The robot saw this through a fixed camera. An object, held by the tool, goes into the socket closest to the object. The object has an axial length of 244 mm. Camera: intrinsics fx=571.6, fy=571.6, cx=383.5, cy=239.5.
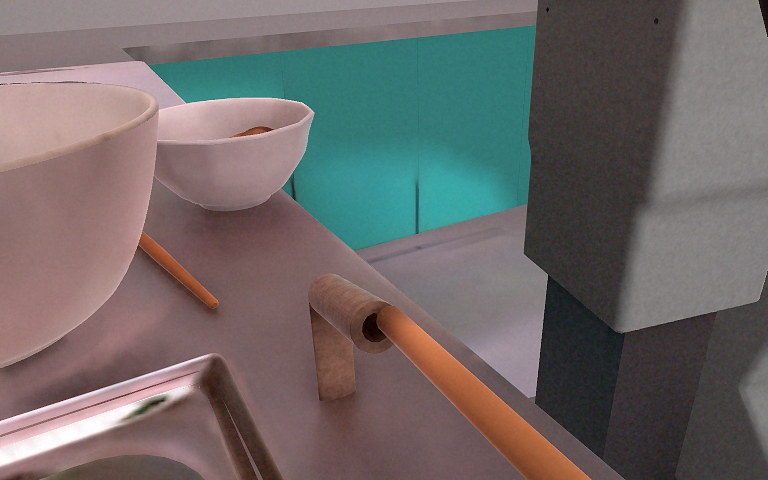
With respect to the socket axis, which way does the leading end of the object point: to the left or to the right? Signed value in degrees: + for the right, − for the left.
-3

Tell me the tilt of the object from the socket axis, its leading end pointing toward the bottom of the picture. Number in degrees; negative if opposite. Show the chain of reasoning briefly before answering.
Leading end at (387,316)
50 mm back along its center line: (499,424)
If it were straight, that would be at (489,379)
The difference has a component of 48.3 px toward the bottom of the picture
At about 5.47 px/mm, that's 48.3 / 5.47 = 8.8 mm
Its back end leans asin(8.8 / 50) = 10° that way, so its leading end points toward the top of the picture
Answer: -10

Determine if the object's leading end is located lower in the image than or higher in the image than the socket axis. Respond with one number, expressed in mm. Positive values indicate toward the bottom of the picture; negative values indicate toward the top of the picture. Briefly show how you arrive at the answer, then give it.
Leading end at (387,316), socket at (376,327)
Gap along the axis ≈ 1.3 mm
Pushed straight in, it lands at (385,315)
Its miss has a component of 10.9 px toward the top of the picture
Scale that way ≈ 3.81 px/mm
Offset = 10.9 / 3.81 = 2.9 mm
Answer: -2.9

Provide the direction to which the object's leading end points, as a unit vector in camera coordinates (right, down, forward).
[-0.40, -0.27, 0.88]

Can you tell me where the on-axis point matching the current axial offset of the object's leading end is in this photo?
(378,328)
